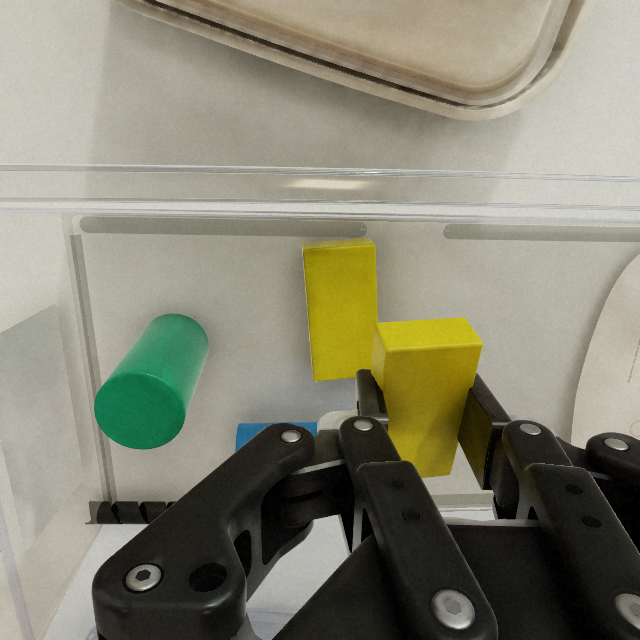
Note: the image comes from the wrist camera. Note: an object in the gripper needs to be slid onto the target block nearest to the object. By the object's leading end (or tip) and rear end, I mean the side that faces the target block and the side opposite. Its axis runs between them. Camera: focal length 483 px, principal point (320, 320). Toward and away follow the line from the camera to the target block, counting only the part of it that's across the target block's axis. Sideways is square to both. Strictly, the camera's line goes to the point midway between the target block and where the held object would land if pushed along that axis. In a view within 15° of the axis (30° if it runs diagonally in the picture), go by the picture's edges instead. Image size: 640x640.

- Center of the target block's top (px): (343, 316)
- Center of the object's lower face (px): (409, 390)
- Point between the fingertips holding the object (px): (413, 396)
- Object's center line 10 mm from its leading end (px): (418, 410)
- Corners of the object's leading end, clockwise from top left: (374, 321), (465, 315), (437, 445), (362, 452)
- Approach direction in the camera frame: [-0.07, -0.34, 0.94]
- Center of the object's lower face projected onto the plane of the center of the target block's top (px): (384, 341)
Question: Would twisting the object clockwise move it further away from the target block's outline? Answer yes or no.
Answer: Yes
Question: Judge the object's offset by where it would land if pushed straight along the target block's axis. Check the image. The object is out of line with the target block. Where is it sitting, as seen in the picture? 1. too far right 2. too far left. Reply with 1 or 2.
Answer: 1
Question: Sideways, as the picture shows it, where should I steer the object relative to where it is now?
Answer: Further left
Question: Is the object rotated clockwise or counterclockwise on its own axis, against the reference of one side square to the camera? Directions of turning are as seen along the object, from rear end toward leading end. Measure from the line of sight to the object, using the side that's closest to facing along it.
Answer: Clockwise
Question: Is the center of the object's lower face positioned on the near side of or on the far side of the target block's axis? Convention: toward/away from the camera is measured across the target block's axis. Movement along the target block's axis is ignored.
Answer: Far side
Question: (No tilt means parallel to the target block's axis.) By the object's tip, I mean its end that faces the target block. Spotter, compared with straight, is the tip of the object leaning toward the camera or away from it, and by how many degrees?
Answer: Toward the camera, 14.0°
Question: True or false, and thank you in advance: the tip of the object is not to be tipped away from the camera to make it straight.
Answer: False
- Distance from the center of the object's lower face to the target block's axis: 21.6 mm
